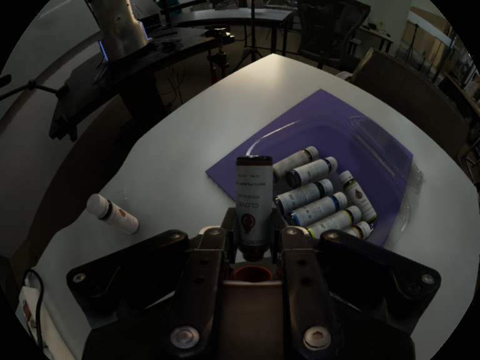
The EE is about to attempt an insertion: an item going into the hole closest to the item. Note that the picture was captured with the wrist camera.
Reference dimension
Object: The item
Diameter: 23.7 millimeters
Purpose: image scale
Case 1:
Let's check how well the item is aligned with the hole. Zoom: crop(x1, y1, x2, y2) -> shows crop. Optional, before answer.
crop(150, 120, 350, 320)
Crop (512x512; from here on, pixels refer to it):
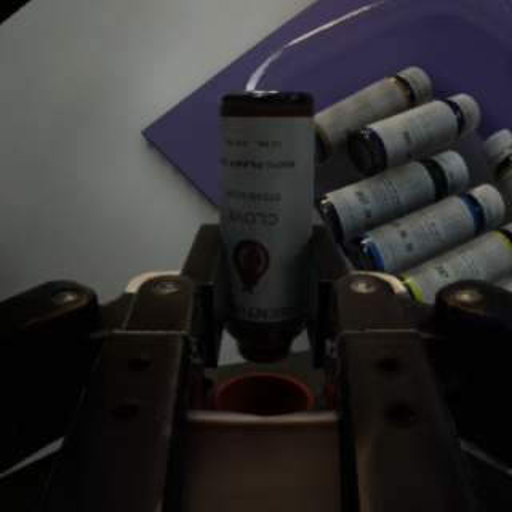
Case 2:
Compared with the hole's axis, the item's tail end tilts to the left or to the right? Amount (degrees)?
1° left
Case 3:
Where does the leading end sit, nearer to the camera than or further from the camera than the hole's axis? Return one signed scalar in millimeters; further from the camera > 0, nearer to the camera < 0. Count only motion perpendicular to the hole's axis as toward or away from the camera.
7.4
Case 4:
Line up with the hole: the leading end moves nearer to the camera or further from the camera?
nearer
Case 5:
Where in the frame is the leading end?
(263, 348)
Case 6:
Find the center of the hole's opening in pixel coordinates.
(263, 398)
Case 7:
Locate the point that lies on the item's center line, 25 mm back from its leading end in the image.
(265, 266)
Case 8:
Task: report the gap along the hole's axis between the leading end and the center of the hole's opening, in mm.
12.3
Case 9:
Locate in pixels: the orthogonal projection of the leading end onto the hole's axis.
(266, 362)
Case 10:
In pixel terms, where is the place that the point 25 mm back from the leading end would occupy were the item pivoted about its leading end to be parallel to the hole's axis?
(267, 265)
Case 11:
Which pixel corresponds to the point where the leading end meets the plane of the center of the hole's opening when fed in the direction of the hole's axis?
(261, 384)
